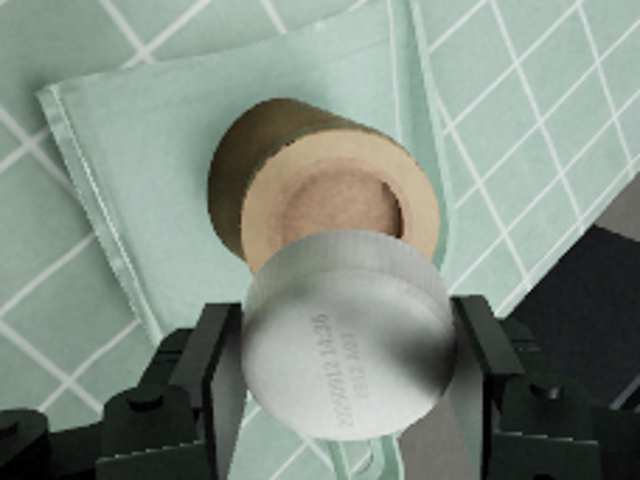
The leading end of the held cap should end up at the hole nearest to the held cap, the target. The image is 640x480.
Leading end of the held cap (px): (347, 313)
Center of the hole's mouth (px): (340, 228)
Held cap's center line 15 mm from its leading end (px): (348, 364)
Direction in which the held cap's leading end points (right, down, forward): [-0.04, -0.52, 0.86]
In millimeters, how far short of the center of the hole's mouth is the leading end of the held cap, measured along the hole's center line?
Can't tell exactly at this size: probably 88 to 115 mm. A closer look would settle it.
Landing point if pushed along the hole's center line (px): (321, 187)
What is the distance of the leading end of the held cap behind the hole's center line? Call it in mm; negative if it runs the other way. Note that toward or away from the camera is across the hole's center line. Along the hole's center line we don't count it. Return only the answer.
-15.3
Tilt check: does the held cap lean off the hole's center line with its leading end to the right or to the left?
Right
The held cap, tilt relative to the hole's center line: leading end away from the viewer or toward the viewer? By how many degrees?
Toward, 13.9°
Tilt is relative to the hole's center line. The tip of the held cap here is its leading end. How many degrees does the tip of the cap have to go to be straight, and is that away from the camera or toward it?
13.9°, away from the camera
